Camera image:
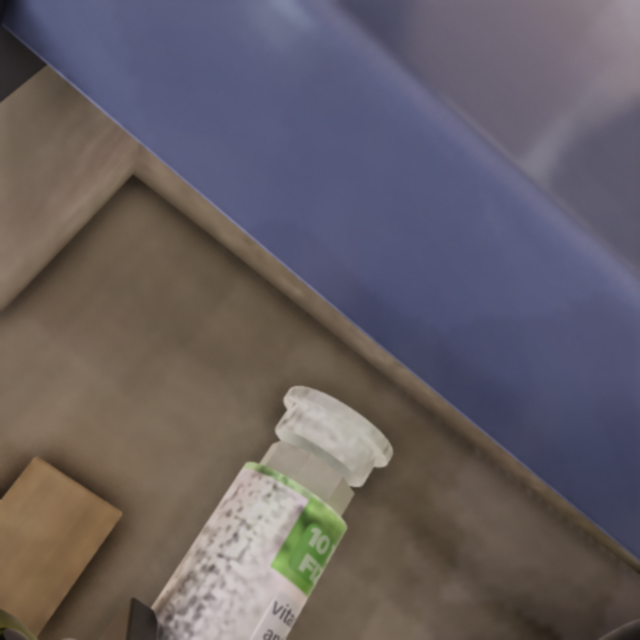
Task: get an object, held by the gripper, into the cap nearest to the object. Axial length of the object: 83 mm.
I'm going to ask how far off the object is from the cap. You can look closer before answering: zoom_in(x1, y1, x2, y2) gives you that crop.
zoom_in(140, 270, 510, 640)
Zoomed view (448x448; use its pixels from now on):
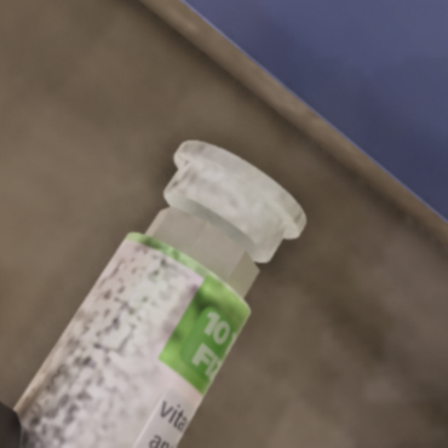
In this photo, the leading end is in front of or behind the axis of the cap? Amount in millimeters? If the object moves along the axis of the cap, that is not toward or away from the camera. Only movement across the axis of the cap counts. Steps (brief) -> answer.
Leading end at [209, 239], cap at [215, 227]
Gap along the axis ≈ 6.1 mm
Pushed straight in, it lands at [225, 215]
Its miss has a component of 15.6 px toward the viewer
Scale that way ≈ 0.95 px/mm
Offset = 15.6 / 0.95 = 16.4 mm
Answer: 16.4 mm in front
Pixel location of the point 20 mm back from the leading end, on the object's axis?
[155, 326]
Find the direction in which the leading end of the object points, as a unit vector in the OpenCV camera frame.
[0.52, -0.75, 0.41]
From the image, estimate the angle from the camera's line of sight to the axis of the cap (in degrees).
79
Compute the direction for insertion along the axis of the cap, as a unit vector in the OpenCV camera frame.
[0.53, -0.77, 0.36]
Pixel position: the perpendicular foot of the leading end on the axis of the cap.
[200, 250]
